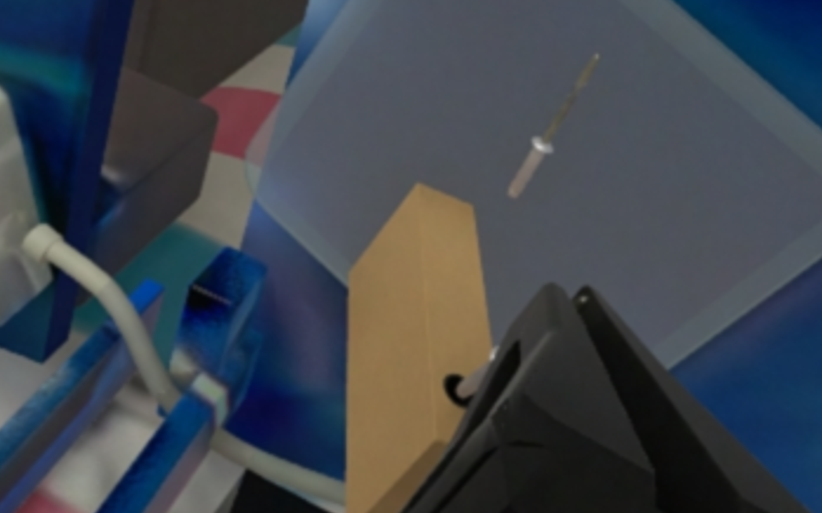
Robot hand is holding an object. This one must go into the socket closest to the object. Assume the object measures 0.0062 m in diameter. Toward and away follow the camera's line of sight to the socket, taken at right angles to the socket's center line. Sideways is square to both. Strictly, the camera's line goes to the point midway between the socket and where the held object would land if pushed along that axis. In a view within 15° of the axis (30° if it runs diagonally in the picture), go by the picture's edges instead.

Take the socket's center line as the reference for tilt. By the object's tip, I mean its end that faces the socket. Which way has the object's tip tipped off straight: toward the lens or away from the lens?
Away from the lens, by 12.2°.
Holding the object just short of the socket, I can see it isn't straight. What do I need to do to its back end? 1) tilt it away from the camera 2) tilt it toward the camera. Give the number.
1
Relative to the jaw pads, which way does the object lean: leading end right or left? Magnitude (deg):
left, 2.6 degrees
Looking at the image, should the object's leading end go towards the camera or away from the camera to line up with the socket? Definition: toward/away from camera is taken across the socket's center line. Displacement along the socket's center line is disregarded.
away
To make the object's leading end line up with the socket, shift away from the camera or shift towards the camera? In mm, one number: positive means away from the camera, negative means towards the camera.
+3.1
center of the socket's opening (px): (460, 391)
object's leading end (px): (460, 392)
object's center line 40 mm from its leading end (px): (566, 313)
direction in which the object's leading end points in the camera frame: [-0.49, 0.59, 0.65]
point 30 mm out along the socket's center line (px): (538, 306)
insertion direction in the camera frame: [-0.52, 0.72, 0.46]
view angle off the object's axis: 38.0 degrees
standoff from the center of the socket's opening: 2.3 mm
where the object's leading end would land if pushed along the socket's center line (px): (454, 398)
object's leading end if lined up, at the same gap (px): (466, 385)
